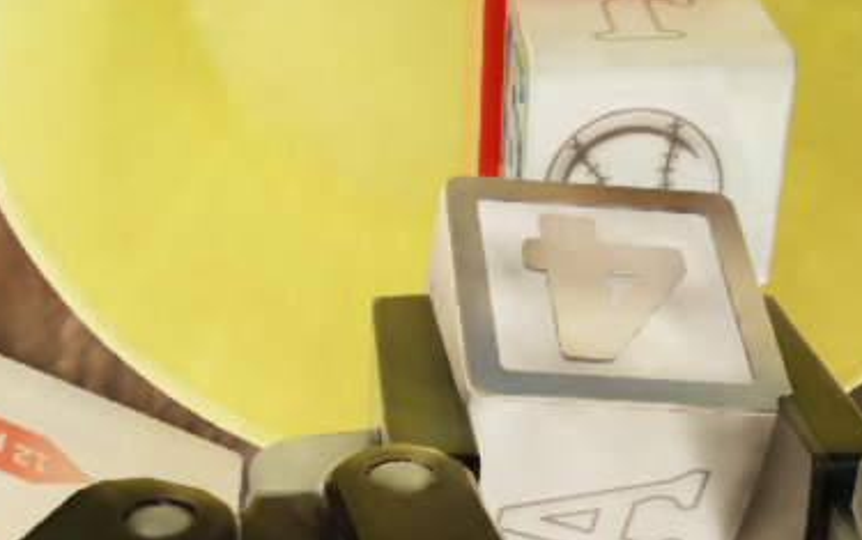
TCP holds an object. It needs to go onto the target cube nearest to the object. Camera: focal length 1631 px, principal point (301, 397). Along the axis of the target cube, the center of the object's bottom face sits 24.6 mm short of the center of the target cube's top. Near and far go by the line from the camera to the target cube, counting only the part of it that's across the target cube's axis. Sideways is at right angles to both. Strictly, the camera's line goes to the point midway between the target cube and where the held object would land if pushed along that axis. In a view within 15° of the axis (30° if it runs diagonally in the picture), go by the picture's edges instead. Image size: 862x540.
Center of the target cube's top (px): (652, 180)
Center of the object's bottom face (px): (557, 294)
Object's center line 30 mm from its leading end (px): (599, 510)
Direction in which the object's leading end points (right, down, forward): [-0.02, -0.71, 0.70]
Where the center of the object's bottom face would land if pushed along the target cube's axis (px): (534, 197)
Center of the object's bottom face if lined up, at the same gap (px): (690, 275)

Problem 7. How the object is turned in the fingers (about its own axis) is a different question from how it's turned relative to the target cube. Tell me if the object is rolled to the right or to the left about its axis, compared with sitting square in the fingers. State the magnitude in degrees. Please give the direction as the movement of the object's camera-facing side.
Right, 5°

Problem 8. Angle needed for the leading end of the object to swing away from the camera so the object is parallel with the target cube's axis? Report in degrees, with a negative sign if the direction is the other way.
14

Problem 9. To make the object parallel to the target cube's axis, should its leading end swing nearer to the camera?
No

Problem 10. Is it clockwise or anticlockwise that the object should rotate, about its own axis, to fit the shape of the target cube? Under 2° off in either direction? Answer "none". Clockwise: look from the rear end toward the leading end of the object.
Anticlockwise

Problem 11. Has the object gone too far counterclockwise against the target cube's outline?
No

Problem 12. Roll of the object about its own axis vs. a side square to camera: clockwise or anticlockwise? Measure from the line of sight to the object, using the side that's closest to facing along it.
Clockwise
